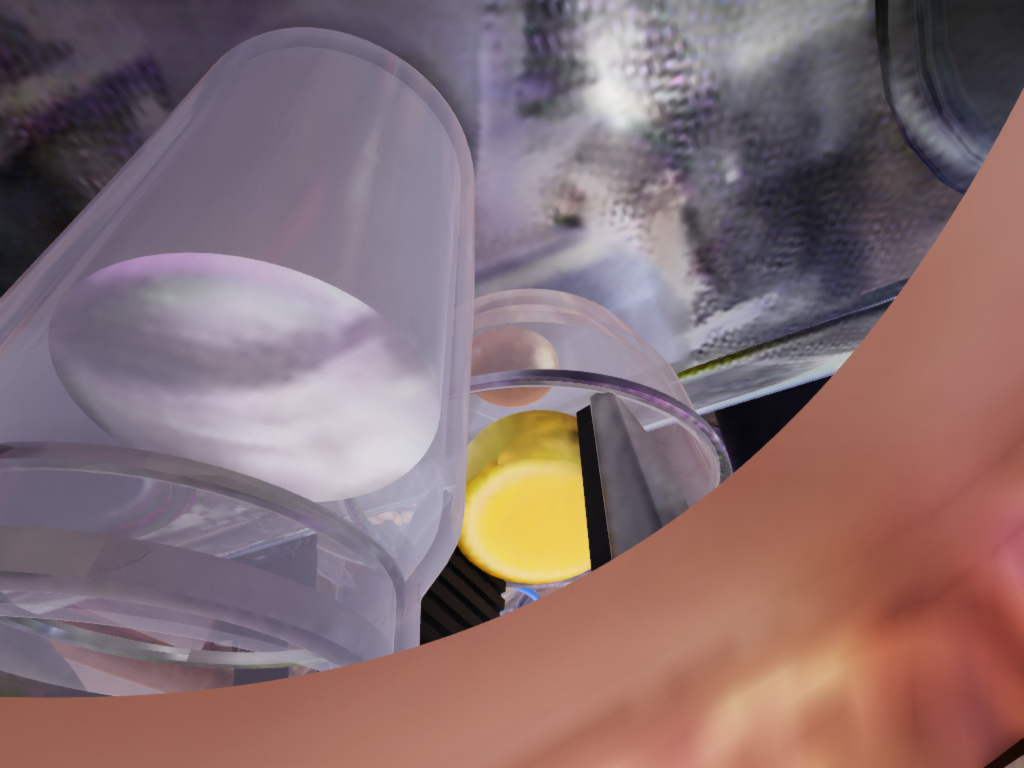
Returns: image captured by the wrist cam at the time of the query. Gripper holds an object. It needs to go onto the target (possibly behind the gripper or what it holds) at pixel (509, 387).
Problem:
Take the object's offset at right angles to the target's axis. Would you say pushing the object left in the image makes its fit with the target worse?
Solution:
No
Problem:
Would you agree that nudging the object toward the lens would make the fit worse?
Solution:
Yes
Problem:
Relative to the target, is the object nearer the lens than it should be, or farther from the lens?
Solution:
Nearer
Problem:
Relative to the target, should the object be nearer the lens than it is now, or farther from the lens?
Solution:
Farther
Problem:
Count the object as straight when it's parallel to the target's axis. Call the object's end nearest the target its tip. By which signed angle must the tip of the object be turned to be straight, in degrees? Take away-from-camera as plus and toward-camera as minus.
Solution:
-15°
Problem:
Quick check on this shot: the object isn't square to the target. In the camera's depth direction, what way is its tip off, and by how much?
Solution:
Away from the camera, 15°
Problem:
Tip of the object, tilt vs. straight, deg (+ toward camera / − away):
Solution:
-15°
